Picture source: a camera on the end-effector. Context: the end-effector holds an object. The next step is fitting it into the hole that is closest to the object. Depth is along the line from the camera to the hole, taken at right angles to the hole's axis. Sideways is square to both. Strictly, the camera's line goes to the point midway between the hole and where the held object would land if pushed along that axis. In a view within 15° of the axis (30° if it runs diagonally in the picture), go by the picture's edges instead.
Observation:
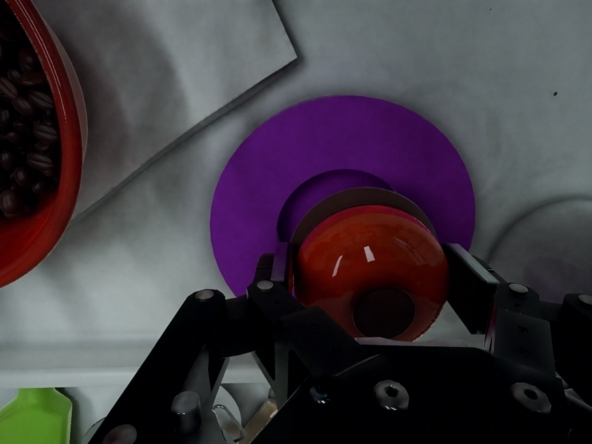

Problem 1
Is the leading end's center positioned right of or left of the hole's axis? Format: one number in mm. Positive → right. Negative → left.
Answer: 5.1

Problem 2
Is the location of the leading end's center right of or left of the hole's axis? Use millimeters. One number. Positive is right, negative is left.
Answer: 5.1

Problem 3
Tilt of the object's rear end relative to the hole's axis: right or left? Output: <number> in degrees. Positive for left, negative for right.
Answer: -1

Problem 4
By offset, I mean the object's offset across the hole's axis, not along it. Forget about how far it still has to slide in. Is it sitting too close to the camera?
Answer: No

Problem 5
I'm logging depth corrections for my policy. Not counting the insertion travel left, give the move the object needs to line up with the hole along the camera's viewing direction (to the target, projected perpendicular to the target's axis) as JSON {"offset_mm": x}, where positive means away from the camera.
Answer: {"offset_mm": -3.4}
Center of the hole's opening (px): (342, 235)
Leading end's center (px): (360, 259)
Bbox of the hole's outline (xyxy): [276, 169, 409, 293]
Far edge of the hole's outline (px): (361, 290)
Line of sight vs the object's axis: 29°
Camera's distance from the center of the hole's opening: 19.3 cm
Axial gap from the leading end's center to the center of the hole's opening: 25.1 mm
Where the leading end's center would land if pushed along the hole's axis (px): (352, 238)
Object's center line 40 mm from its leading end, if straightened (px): (379, 309)
